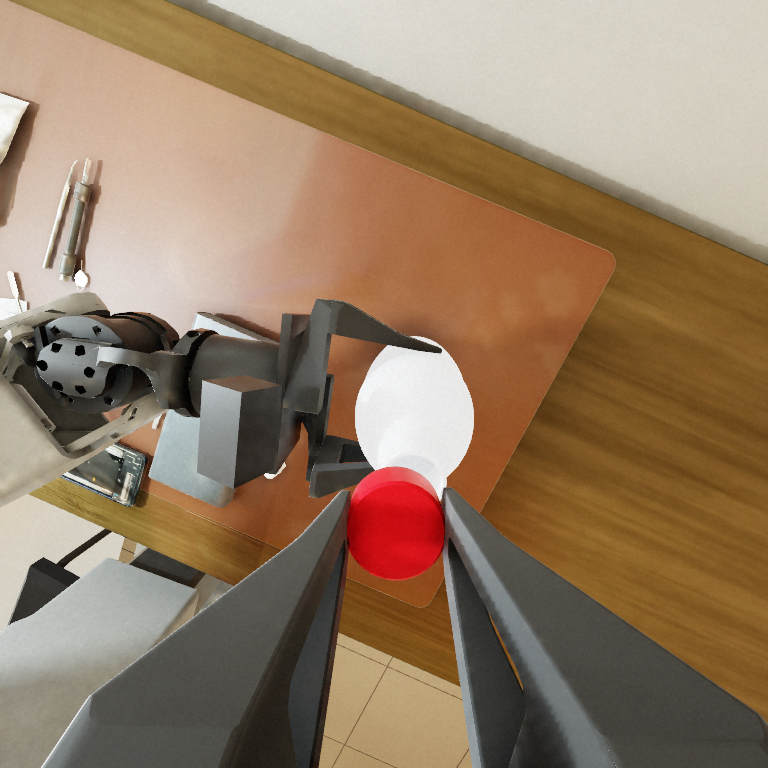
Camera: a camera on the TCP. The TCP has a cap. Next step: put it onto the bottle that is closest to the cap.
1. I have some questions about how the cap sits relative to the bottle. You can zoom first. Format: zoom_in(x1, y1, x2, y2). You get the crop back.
zoom_in(290, 410, 470, 590)
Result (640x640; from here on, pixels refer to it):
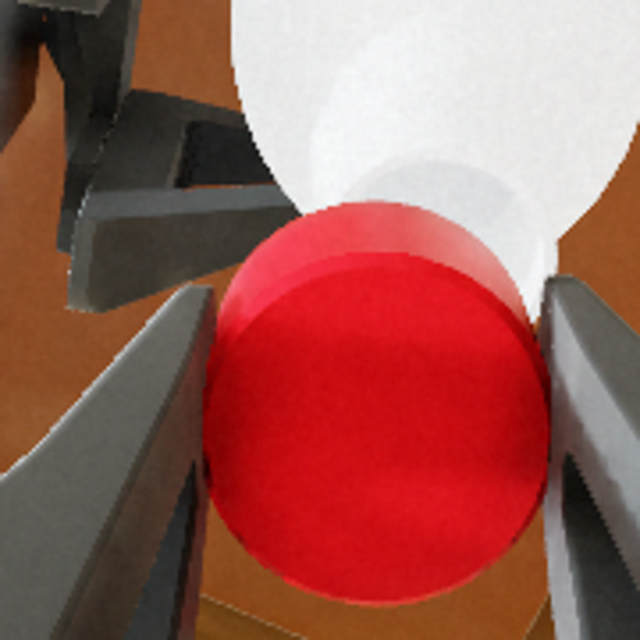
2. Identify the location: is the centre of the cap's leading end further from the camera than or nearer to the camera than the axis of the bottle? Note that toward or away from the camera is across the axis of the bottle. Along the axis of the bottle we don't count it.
Further
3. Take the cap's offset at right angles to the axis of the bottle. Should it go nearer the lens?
Yes
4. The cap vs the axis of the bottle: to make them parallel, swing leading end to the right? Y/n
Yes
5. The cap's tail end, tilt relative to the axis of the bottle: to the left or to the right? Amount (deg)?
3.9° right
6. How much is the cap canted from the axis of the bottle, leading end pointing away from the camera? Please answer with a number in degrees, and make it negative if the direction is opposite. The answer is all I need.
8.0
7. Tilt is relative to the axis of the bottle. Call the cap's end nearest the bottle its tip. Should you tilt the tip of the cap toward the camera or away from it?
toward
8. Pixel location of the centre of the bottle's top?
[439, 258]
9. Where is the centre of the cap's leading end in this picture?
[373, 358]
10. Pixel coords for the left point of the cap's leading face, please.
[211, 350]
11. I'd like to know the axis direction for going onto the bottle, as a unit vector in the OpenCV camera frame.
[0.08, -0.18, 0.98]
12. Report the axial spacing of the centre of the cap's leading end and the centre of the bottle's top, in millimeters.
13.9
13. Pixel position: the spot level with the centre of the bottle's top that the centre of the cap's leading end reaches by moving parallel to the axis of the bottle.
[380, 287]
